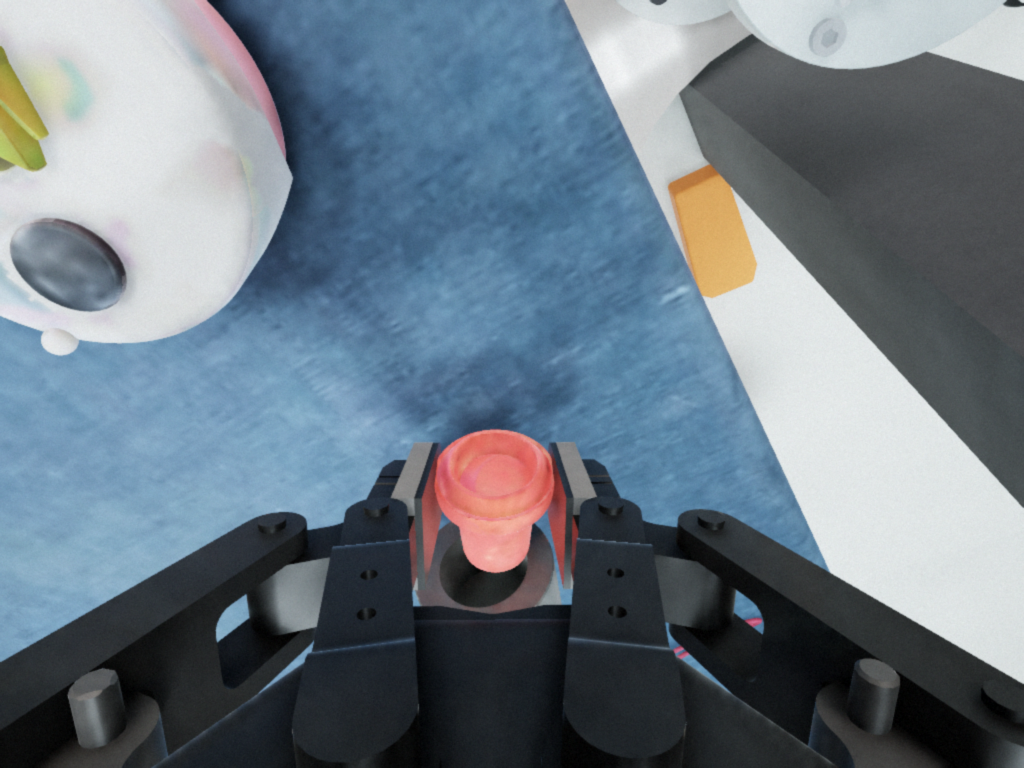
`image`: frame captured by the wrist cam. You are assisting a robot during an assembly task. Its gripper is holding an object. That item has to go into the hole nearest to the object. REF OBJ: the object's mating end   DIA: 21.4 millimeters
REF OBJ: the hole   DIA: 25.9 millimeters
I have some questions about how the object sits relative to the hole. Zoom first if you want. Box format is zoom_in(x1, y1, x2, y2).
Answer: zoom_in(390, 440, 620, 670)
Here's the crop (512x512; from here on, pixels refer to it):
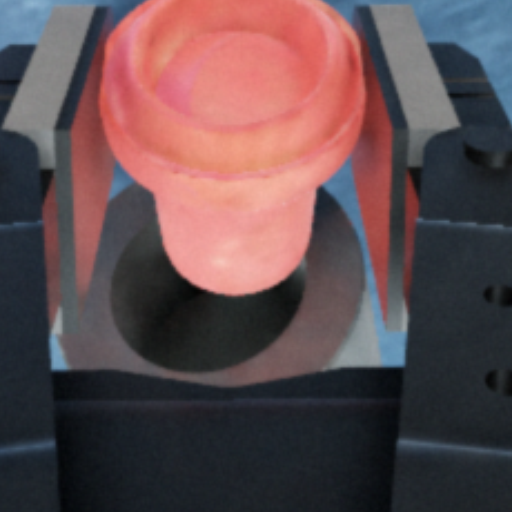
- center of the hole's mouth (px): x=207, y=279
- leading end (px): x=236, y=237
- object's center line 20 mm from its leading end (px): x=234, y=138
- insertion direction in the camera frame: [0.15, 0.76, 0.63]
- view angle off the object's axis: 35°
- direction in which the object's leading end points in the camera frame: [0.00, 0.78, 0.63]
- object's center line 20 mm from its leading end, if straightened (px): x=209, y=140
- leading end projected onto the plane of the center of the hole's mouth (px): x=240, y=251
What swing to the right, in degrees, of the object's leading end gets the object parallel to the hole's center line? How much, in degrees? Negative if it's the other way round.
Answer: 8
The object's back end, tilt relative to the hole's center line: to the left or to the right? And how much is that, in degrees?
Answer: 8° right
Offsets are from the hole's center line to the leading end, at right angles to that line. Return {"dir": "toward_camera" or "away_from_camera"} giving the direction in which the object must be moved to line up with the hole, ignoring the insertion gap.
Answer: {"dir": "toward_camera"}
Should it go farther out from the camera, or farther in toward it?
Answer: Farther in toward the camera, 2 mm.
